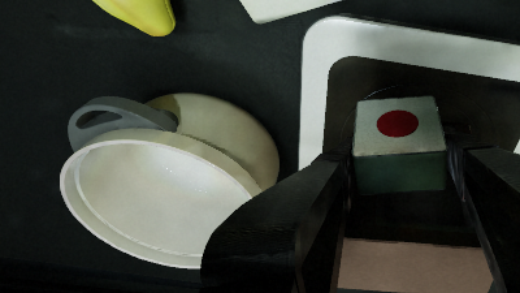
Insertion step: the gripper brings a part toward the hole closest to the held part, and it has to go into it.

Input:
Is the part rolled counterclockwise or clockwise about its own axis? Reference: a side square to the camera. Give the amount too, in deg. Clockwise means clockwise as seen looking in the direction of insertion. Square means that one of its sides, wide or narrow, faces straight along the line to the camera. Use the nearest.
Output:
1° counterclockwise
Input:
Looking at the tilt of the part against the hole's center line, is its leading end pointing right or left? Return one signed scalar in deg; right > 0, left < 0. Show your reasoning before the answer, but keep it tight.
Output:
Leading end at (399, 159)
20 mm back along its center line: (397, 126)
If it were straight, that would be at (404, 126)
The difference has a component of 6.9 px left
At about 2.3 px/mm, that's 6.9 / 2.3 = 3.0 mm
Its tail end leans asin(3.0 / 20) = 9° that way, so its leading end points right
=> 9
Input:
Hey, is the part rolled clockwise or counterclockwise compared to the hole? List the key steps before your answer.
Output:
Across its leading end, its midline runs from (359, 162) to (440, 157)
Matched to the hole, that would run from (359, 160) to (440, 158)
So it's rolled about 3° counterclockwise
=> counterclockwise
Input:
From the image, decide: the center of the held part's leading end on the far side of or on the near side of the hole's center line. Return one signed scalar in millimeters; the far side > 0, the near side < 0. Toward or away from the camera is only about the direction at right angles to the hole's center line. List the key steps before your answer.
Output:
Leading end at (399, 159), hole at (425, 184)
Gap along the axis ≈ 4.3 mm
Pushed straight in, it lands at (398, 166)
Its miss has a component of 12.3 px to the far side
Scale that way ≈ 1.68 px/mm
Offset = 12.3 / 1.68 = 7.3 mm
=> 7.3
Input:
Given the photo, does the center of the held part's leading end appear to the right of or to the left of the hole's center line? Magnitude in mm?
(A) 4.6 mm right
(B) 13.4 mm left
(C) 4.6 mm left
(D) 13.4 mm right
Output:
B
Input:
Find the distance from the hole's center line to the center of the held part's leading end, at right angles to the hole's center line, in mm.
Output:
15.3
